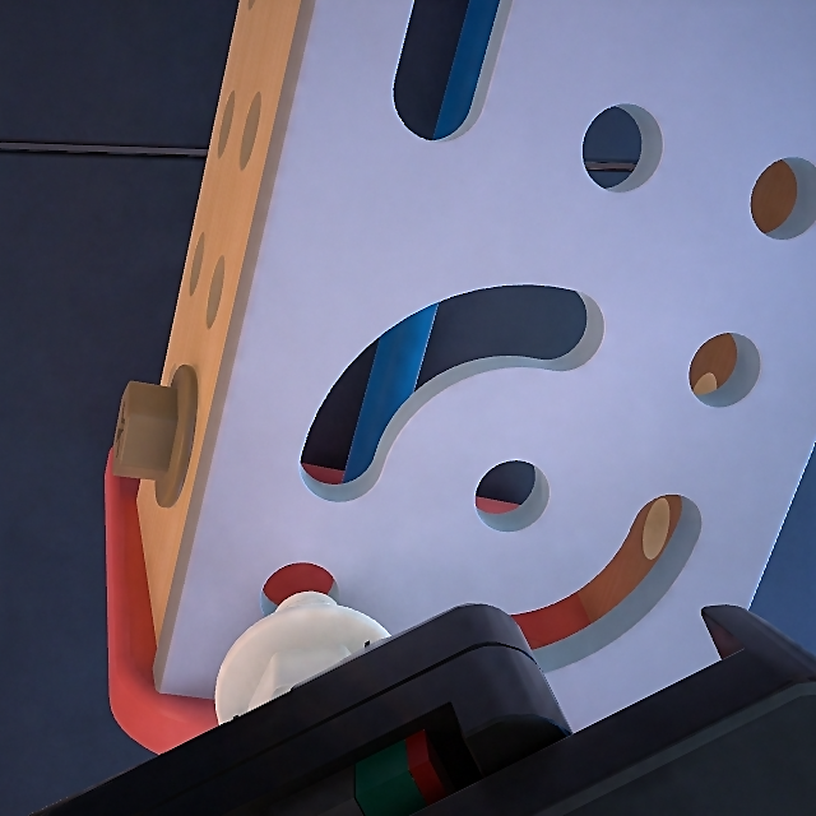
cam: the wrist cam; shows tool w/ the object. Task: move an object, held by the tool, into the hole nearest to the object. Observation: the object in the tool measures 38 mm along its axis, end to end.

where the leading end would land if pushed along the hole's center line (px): (307,613)
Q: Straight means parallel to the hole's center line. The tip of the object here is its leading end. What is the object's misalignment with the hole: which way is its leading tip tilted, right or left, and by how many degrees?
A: Right, 2 degrees
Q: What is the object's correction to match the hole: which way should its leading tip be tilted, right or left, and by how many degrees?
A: Left, 2 degrees
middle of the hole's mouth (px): (300,598)
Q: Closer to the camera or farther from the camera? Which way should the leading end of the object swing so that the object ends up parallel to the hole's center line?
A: closer
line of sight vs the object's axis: 28°
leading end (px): (308,618)
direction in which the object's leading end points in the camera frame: [-0.15, -0.25, 0.96]
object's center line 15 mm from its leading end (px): (311,657)
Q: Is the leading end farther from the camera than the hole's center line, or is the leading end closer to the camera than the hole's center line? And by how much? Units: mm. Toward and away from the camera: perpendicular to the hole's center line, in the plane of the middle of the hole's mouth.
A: 3.6 mm farther
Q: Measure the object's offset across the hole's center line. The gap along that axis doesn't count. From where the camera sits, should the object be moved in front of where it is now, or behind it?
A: in front
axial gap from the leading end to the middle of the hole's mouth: 2.0 mm
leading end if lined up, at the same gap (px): (301,603)
